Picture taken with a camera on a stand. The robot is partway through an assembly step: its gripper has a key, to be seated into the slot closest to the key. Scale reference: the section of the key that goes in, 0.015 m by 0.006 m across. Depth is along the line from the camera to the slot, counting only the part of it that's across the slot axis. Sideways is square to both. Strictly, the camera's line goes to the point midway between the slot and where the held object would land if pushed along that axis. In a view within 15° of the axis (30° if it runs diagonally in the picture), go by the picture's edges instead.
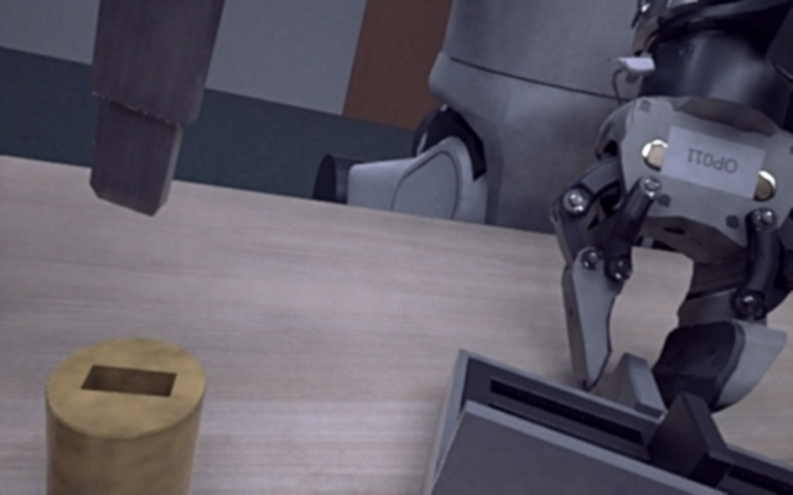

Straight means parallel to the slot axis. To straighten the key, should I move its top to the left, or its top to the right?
Top to the left
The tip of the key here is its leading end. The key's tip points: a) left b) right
a
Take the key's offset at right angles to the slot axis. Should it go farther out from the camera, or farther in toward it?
Farther in toward the camera, 2.4 mm.
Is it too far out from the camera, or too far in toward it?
Too far out from the camera, 2.4 mm.
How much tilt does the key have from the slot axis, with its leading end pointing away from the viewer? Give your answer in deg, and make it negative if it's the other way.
9
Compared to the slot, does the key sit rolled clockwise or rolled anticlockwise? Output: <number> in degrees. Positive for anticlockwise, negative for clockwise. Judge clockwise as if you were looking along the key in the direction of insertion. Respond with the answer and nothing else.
-8
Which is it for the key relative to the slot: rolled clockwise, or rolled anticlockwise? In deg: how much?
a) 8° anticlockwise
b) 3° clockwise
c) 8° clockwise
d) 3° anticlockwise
c
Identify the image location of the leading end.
[126, 206]
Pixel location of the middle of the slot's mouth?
[130, 380]
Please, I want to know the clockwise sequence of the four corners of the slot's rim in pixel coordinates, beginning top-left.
[92, 364], [177, 372], [169, 397], [79, 389]
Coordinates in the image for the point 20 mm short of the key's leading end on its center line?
[145, 103]
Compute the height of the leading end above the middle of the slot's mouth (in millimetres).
37.9
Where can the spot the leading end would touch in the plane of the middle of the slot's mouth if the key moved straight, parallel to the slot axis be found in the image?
[116, 373]
